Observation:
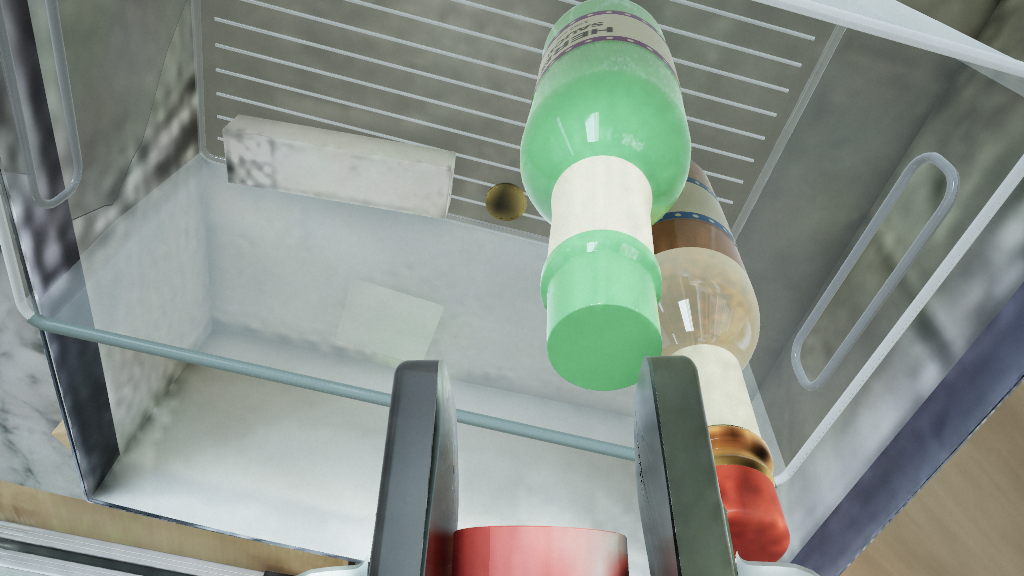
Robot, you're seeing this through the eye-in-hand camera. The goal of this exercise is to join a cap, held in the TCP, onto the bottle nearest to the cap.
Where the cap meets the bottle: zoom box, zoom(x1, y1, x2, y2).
zoom(300, 116, 760, 576)
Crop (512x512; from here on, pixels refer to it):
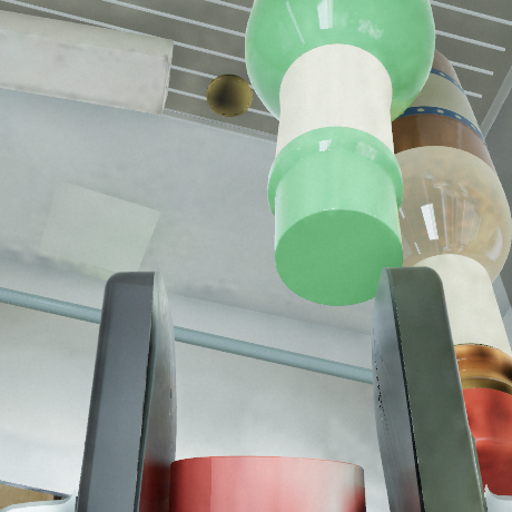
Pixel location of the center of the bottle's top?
[338, 260]
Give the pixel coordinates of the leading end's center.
[266, 466]
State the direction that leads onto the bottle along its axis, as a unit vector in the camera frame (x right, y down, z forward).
[0.07, -0.58, 0.81]
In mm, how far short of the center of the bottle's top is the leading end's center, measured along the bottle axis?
37.7 mm
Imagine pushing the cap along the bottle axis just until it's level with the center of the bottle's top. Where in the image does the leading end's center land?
[274, 269]
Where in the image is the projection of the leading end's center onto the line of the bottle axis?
[351, 458]
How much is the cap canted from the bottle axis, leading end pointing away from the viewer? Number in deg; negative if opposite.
-28.9
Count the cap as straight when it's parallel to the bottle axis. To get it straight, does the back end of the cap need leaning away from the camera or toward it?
Toward the camera
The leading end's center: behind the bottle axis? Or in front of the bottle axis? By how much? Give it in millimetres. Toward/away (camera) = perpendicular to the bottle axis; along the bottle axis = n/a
2.0 mm behind
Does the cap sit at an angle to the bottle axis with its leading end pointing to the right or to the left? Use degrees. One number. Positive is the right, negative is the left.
0.0
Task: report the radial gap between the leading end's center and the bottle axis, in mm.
10.8
